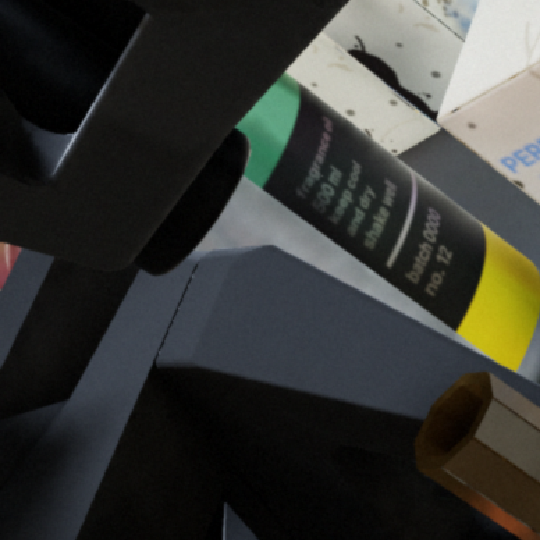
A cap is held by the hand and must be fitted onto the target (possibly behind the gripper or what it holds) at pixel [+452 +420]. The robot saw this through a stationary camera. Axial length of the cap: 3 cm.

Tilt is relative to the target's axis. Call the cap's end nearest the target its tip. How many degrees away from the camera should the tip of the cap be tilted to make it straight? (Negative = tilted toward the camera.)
6°

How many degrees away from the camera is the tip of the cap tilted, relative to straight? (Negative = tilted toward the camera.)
-6°

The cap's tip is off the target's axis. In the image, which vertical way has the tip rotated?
Up

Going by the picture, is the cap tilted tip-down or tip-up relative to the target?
tip-up

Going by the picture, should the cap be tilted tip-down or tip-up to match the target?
tip-down

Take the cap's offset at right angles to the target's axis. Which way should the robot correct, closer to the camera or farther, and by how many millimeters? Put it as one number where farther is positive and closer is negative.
-1 mm

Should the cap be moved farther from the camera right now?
No

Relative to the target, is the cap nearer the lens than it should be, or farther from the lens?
Farther

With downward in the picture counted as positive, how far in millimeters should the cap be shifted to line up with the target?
+3 mm

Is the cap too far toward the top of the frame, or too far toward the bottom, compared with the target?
Too far toward the top
